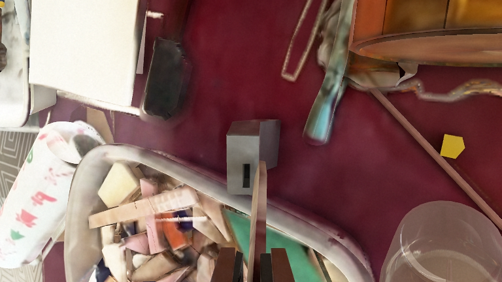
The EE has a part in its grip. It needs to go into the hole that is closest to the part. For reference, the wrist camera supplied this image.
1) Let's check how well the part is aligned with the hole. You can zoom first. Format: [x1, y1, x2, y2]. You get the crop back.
[220, 130, 330, 240]
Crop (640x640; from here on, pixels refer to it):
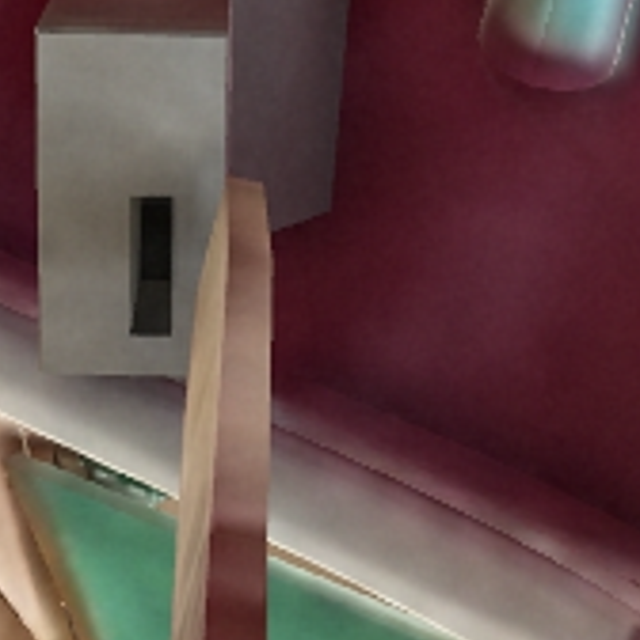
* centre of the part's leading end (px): [229, 236]
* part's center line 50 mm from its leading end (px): [220, 483]
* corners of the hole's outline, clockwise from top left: [130, 195], [173, 196], [171, 336], [129, 335]
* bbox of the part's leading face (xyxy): [196, 173, 263, 298]
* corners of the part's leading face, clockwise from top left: [226, 173], [263, 182], [233, 298], [196, 289]
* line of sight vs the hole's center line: 21°
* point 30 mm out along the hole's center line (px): [133, 390]
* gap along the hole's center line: 6.7 mm
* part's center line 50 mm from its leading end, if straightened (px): [221, 474]
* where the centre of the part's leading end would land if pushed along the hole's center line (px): [230, 213]
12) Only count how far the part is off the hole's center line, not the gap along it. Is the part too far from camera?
No
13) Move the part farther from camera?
Yes
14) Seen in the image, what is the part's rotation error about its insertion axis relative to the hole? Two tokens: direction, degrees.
clockwise 13
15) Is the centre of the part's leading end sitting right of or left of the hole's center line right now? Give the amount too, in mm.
right, 7.5 mm
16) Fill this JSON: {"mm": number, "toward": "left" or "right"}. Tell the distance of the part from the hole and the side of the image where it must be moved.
{"mm": 7.5, "toward": "left"}
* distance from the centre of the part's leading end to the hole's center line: 10.0 mm
